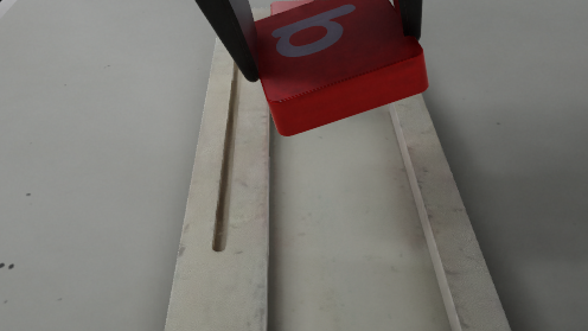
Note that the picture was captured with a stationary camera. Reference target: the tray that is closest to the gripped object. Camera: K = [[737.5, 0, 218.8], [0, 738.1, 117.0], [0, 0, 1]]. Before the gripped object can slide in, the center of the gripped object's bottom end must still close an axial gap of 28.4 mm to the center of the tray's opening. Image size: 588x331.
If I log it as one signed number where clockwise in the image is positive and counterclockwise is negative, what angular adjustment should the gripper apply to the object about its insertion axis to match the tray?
10°
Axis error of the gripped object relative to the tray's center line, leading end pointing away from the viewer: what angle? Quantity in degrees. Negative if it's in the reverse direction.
+12
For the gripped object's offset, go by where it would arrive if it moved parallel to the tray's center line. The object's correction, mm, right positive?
1.8 mm
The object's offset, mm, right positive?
-1.8 mm
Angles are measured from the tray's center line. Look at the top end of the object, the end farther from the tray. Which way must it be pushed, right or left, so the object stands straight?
Right
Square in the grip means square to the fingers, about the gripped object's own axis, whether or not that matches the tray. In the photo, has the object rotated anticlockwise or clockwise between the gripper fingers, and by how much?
It has rotated 9° anticlockwise between the fingers.
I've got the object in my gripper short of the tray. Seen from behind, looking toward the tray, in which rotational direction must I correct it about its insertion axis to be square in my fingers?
Clockwise
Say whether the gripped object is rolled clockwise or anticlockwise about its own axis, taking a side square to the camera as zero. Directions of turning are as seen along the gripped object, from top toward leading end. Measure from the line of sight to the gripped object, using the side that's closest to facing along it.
anticlockwise
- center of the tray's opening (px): (341, 181)
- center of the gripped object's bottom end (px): (335, 72)
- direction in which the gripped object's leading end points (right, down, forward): [0.30, 0.74, 0.60]
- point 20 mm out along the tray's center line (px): (343, 106)
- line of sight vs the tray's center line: 56°
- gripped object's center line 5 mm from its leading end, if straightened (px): (335, 50)
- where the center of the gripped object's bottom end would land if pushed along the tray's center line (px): (333, 181)
